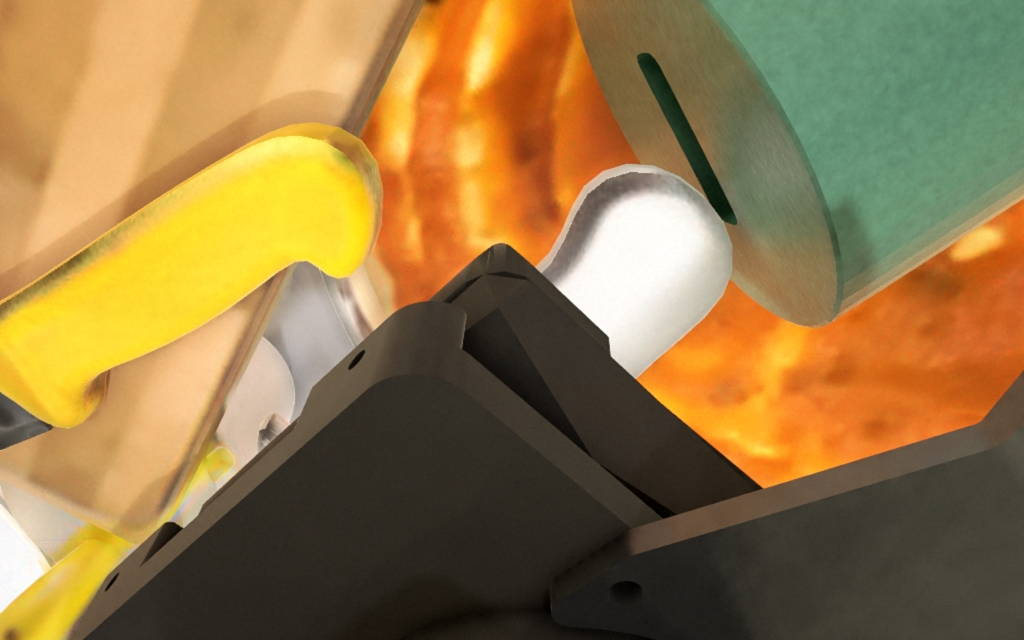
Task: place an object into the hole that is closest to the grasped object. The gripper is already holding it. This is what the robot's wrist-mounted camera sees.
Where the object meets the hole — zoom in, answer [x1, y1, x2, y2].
[550, 0, 1010, 460]
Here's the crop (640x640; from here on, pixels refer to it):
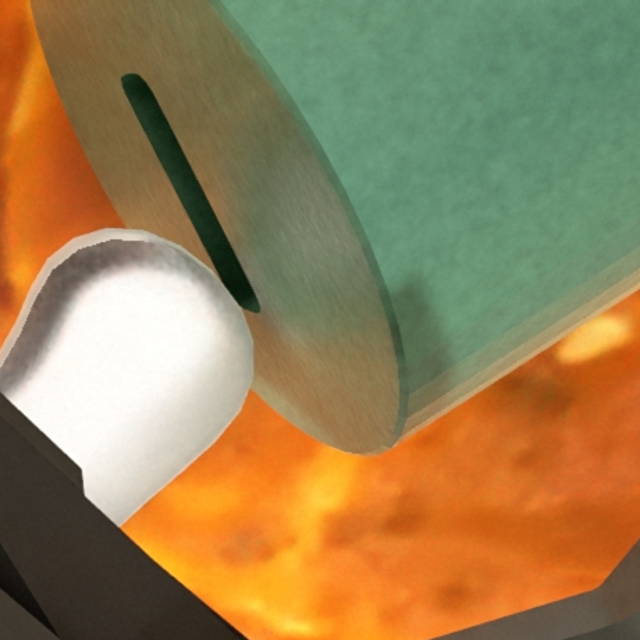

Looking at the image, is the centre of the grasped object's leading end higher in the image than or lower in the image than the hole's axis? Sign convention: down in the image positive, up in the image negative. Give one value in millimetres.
13.5

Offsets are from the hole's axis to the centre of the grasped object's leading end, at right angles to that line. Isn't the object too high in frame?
No

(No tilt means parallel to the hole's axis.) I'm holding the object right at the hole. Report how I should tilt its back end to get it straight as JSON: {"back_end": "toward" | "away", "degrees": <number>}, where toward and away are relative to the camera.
{"back_end": "toward", "degrees": 15}

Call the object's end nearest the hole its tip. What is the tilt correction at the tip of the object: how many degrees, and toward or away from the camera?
15° away from the camera

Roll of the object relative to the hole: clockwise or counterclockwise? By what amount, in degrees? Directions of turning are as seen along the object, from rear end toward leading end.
counterclockwise, 1°

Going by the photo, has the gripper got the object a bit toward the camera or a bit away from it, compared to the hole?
A bit away from the camera, 1.7 mm.

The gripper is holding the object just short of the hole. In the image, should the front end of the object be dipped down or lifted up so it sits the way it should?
down
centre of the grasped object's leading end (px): (221, 282)
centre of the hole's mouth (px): (192, 197)
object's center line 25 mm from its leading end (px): (96, 383)
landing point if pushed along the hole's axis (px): (236, 272)
